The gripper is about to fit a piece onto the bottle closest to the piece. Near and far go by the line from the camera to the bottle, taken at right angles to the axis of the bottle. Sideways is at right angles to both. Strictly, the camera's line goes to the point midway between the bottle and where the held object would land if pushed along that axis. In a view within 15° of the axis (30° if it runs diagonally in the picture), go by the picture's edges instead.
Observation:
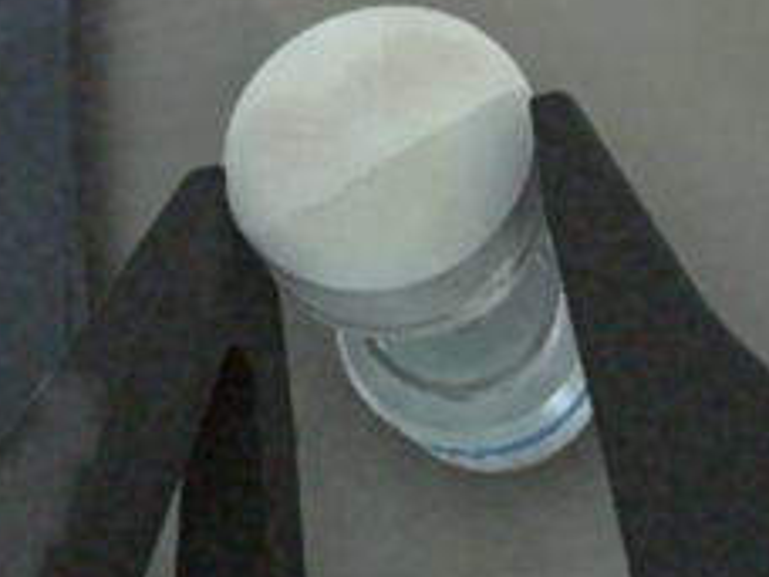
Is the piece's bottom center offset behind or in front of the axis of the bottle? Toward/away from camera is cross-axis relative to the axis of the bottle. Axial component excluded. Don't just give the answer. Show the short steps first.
Bottom at [403, 196], bottle at [455, 293]
Gap along the axis ≈ 14.4 mm
Pushed straight on, it lands at [429, 242]
Its miss has a component of 57.1 px away from the viewer
Scale that way ≈ 9.28 px/mm
Offset = 57.1 / 9.28 = 6.2 mm
So: behind

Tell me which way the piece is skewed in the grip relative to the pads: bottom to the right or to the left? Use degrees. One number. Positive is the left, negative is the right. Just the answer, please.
2

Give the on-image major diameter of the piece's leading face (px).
300

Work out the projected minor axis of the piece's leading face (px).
267

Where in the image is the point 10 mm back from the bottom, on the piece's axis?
[379, 149]

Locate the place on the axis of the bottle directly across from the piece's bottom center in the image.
[432, 252]

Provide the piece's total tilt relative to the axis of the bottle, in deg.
4

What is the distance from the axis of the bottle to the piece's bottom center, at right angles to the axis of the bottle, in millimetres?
6.2
